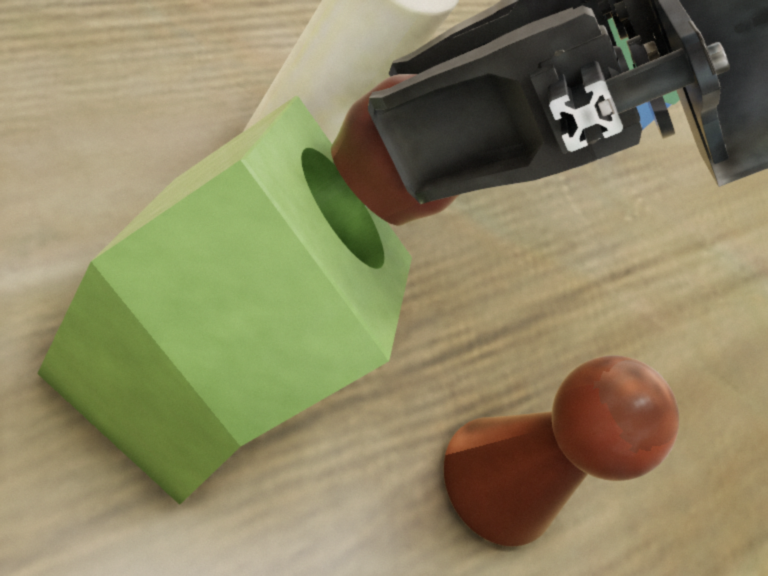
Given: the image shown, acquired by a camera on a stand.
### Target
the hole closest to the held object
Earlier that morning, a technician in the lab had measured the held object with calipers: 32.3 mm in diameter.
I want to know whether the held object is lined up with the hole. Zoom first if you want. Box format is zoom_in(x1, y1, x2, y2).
zoom_in(220, 80, 490, 350)
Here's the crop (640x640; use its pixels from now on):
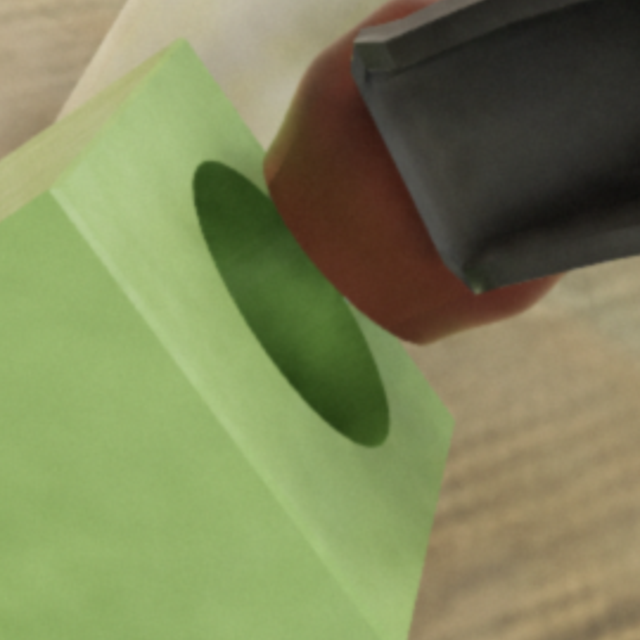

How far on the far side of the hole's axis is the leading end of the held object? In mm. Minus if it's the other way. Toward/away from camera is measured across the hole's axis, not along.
+3.6

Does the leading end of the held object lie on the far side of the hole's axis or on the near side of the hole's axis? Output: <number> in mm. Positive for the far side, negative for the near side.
+3.6

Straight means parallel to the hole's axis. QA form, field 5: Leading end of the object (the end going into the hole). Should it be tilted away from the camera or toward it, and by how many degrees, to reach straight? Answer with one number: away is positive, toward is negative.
-4°

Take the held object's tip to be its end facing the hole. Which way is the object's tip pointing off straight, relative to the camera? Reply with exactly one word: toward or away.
away

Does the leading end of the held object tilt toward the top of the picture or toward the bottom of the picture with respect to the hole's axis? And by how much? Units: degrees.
Down, 8°

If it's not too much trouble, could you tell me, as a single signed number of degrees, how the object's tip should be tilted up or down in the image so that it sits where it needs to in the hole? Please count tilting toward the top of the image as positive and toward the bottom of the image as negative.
+8°
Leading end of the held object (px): [353, 245]
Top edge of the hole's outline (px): [203, 161]
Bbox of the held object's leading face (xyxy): [259, 143, 443, 348]
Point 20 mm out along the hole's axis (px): [461, 196]
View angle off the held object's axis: 71°
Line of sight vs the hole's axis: 73°
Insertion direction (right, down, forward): [-0.82, 0.49, 0.30]
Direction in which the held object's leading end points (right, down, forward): [-0.72, 0.59, 0.37]
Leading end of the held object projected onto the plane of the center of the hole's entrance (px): [293, 283]
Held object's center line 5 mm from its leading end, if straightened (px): [394, 218]
